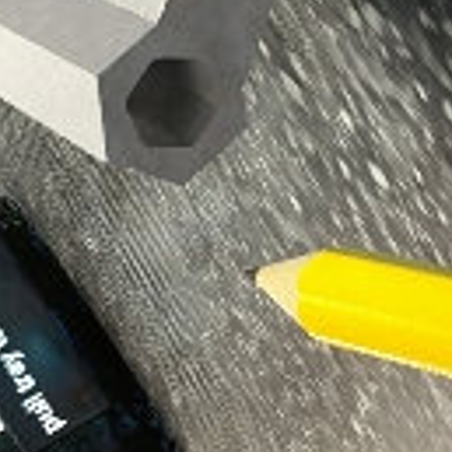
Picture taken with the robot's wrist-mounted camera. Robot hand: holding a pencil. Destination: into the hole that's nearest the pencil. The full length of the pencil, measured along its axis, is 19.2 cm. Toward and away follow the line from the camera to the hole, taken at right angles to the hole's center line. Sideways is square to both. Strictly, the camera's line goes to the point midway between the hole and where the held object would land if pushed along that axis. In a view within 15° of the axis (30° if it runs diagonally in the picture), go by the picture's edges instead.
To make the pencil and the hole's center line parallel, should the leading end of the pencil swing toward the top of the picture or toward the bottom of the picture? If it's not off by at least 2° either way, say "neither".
up
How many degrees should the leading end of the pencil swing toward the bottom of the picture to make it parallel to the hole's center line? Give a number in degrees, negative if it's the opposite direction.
-9
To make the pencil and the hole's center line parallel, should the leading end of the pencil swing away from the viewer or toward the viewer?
away
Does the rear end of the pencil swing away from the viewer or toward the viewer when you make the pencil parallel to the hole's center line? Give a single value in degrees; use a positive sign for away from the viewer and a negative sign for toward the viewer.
-2
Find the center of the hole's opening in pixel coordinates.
(173, 102)
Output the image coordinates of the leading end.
(246, 272)
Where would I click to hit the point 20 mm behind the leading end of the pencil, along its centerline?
(381, 304)
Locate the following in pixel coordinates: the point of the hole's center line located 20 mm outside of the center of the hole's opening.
(259, 147)
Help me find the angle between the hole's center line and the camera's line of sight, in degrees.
23°
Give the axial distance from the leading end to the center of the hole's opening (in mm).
25.0 mm
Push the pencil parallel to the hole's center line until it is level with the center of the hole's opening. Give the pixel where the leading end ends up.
(139, 203)
